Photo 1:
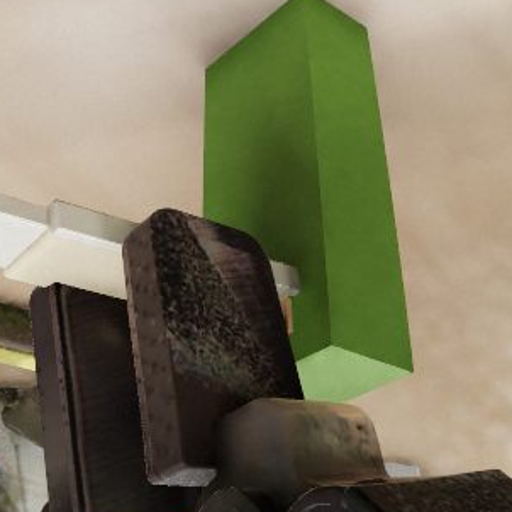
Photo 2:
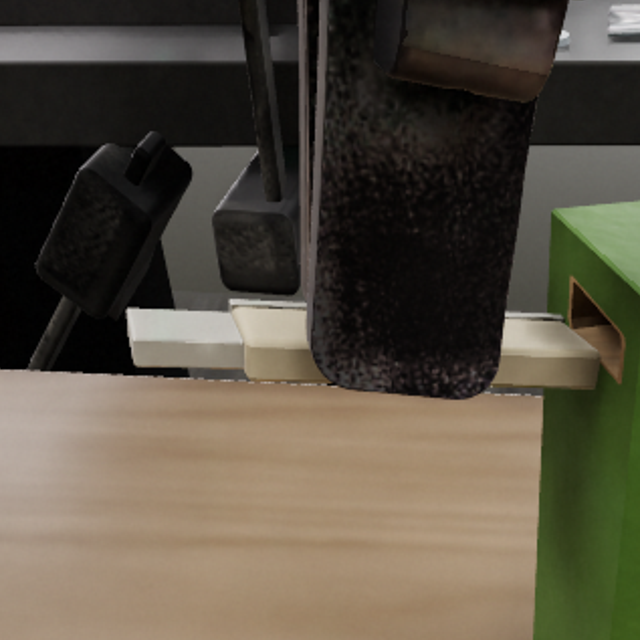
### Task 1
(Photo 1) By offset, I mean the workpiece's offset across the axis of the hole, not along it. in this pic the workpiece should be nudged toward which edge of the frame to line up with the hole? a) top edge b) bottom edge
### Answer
b
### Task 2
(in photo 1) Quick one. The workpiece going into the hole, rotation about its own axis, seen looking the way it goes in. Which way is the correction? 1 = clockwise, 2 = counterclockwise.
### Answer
1
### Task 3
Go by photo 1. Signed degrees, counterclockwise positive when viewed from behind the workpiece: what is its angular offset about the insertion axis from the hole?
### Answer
+6
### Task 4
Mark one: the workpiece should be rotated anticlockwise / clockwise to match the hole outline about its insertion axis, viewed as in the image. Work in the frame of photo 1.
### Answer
clockwise
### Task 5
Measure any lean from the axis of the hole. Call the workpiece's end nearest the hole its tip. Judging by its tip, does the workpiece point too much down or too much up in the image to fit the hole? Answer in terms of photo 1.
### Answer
up
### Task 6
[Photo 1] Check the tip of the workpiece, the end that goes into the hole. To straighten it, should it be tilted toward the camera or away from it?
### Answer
Toward the camera
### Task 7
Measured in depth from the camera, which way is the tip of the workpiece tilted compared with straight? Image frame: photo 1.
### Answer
Away from the camera
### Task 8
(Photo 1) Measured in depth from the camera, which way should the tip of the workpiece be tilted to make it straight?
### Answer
Toward the camera
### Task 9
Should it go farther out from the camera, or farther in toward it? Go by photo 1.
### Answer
Farther out from the camera, 1 mm.
